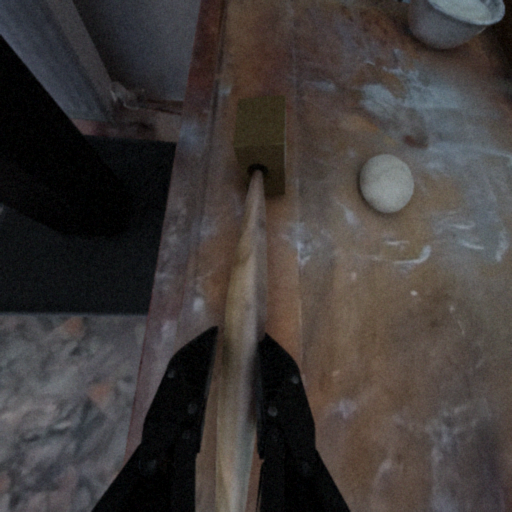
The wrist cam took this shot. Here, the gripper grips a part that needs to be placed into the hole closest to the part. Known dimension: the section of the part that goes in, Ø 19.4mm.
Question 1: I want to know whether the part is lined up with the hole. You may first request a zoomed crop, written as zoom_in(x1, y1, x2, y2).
zoom_in(200, 140, 300, 240)
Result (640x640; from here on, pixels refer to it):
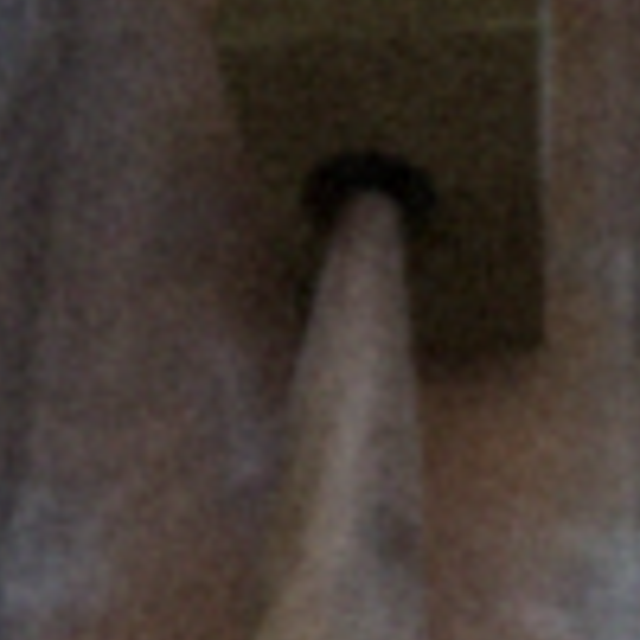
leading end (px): (369, 200)
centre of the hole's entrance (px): (369, 201)
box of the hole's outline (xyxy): [300, 151, 438, 246]
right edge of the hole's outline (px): (439, 207)
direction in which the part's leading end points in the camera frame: [0.07, -0.97, 0.23]
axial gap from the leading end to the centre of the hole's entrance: 2.0 mm
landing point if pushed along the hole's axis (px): (370, 189)
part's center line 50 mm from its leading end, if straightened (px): (347, 506)

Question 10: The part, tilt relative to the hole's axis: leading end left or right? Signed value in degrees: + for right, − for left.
1

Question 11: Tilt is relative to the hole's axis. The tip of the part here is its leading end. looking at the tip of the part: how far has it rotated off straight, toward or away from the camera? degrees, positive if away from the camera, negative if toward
-4°

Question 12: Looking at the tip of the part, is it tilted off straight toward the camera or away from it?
Toward
